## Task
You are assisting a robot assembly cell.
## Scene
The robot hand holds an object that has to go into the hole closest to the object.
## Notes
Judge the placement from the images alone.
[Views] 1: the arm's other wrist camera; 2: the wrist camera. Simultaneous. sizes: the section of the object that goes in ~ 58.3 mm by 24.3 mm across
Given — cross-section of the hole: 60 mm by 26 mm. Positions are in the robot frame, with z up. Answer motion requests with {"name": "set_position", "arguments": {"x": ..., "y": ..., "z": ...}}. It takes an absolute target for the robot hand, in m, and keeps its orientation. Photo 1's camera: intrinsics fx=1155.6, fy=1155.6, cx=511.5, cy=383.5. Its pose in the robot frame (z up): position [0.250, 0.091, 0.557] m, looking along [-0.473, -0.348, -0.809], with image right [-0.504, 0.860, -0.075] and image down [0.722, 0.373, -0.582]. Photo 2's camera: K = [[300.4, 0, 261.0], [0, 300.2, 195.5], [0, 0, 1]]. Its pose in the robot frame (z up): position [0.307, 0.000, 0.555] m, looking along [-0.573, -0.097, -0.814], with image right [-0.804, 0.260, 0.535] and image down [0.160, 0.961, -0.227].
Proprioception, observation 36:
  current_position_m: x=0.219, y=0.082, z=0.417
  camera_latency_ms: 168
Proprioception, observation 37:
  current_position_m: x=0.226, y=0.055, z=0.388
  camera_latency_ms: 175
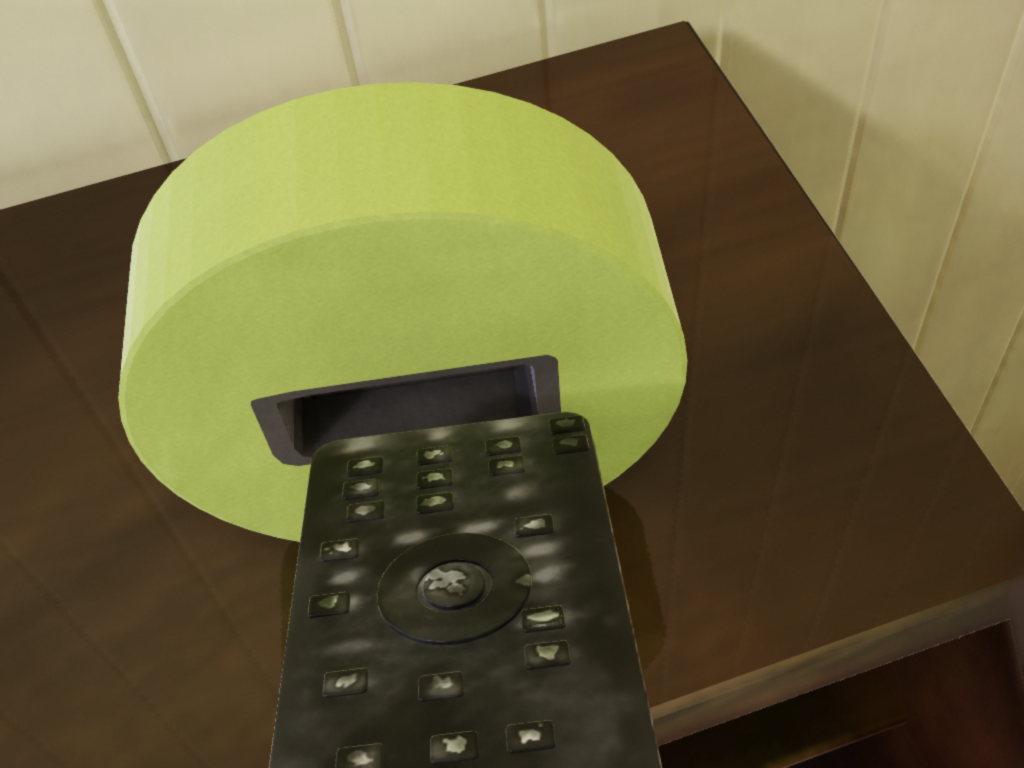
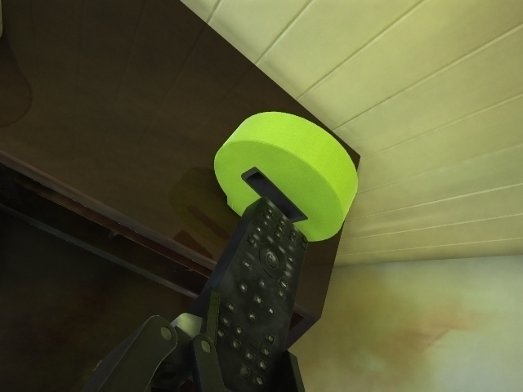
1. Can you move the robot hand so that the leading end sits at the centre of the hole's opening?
{"name": "set_position", "arguments": {"x": 0.212, "y": 0.031, "z": 0.373}}

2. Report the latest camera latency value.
175 ms
